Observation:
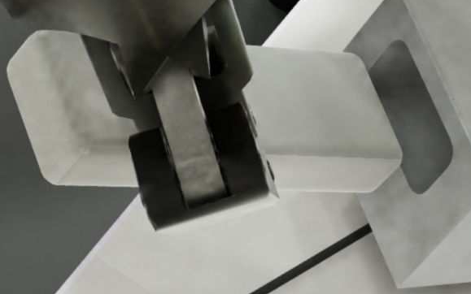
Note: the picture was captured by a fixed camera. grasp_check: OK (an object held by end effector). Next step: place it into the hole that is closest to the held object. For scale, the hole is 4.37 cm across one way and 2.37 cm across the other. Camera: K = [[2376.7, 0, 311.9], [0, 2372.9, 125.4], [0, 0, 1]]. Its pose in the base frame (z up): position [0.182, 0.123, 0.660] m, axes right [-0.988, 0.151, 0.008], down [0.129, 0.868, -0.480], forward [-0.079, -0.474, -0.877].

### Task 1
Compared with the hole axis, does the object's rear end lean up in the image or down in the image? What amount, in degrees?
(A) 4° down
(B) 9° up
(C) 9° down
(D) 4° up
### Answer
D

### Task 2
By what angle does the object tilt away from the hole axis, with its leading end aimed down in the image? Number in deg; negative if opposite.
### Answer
4

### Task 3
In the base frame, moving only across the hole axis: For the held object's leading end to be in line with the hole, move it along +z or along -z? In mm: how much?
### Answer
+z, 4.2 mm

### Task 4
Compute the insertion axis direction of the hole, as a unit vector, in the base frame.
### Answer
[-0.85, -0.18, -0.49]

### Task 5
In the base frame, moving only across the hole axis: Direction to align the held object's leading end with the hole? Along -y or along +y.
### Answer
+y

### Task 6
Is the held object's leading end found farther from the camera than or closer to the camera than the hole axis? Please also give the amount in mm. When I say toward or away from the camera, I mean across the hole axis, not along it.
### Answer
Farther, 4.9 mm

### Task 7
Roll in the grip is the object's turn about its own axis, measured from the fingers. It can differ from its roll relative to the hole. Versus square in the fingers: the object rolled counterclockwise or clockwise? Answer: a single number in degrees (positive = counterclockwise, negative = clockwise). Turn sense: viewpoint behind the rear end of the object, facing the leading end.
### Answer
7

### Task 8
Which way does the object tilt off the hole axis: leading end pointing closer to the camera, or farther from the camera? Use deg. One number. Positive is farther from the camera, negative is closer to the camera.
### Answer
5

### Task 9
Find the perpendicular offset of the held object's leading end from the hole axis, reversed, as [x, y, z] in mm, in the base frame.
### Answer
[-2.7, 1.0, 4.2]

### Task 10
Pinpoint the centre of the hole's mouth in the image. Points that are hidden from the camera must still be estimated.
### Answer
(408, 116)

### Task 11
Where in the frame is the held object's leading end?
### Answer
(369, 123)

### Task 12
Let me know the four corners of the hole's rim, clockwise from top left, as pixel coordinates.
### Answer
(400, 31), (458, 156), (416, 202), (361, 79)

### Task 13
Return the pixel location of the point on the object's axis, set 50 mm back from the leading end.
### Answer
(233, 116)

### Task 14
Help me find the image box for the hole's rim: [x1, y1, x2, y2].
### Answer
[361, 31, 458, 202]

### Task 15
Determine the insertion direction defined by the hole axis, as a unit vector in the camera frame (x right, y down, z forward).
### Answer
[0.81, -0.03, 0.59]

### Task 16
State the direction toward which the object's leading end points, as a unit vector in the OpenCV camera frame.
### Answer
[0.76, 0.04, 0.65]

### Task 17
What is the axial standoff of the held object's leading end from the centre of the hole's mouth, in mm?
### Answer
10.6 mm

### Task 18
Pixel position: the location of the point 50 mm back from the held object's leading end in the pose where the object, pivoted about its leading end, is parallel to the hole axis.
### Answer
(224, 128)

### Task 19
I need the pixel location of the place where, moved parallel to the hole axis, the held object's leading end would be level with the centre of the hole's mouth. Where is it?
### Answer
(398, 121)
